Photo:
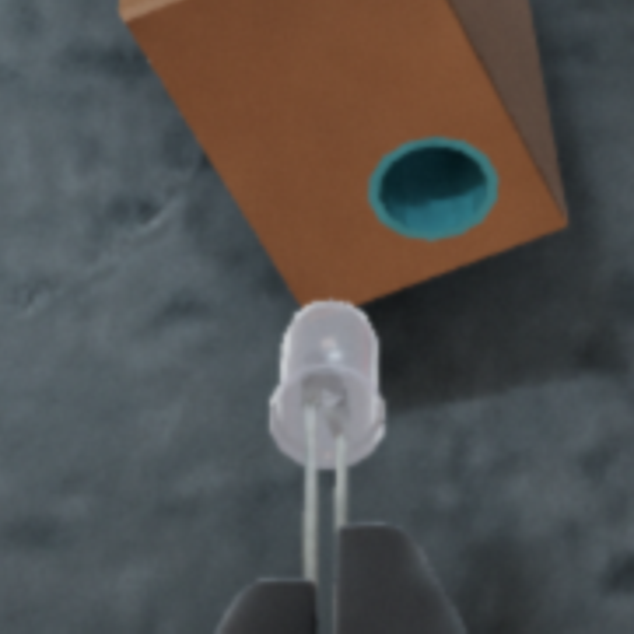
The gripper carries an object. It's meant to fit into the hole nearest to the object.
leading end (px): (331, 321)
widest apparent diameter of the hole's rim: 109 px
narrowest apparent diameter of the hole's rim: 84 px
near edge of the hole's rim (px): (430, 145)
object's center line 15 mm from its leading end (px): (322, 507)
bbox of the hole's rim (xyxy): [379, 146, 487, 231]
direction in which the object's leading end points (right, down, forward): [0.01, -0.38, 0.93]

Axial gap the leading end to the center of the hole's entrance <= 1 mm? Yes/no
no
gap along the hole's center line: 15 mm
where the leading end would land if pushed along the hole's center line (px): (323, 147)
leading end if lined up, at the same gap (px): (452, 364)

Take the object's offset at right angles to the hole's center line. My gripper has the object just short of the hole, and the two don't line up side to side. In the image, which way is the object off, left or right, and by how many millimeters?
Left, 6 mm

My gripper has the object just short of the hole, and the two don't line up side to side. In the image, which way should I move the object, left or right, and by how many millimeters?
Right, 6 mm

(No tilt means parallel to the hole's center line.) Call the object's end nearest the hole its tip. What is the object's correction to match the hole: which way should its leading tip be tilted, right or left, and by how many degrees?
Left, 2.9 degrees

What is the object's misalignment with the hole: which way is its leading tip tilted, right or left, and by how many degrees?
Right, 2.9 degrees

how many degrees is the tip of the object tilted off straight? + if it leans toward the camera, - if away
-8.0°

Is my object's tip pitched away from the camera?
Yes.

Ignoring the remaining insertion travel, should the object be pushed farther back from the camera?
Yes.
